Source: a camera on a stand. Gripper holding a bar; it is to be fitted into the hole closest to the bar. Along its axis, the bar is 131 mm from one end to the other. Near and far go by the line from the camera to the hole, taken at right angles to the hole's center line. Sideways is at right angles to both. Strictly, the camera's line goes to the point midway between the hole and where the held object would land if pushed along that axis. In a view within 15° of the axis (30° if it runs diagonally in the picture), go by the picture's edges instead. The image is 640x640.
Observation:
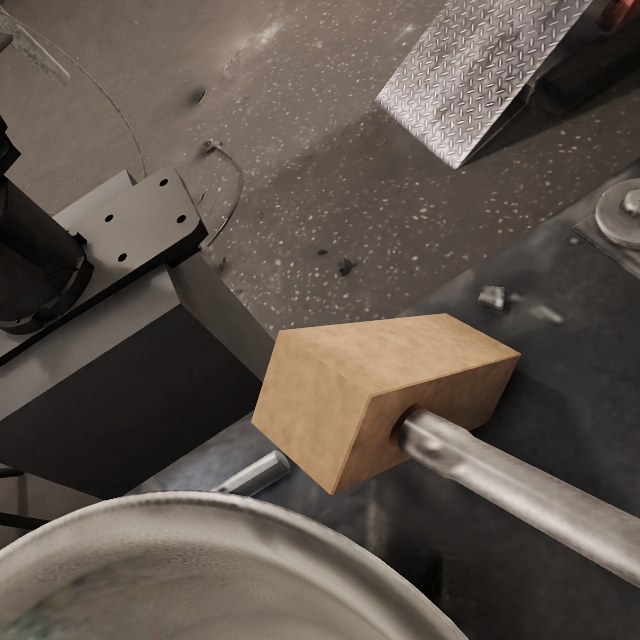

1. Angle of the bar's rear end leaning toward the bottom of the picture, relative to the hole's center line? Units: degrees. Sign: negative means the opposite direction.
-6
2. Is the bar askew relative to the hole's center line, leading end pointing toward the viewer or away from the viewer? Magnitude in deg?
12° away
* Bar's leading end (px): (415, 432)
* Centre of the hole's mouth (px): (406, 426)
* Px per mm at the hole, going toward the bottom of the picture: 3.7
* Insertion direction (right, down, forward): [-0.68, -0.45, 0.58]
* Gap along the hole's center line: 3.0 mm
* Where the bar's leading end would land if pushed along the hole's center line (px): (406, 425)
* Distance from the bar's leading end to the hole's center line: 0.6 mm
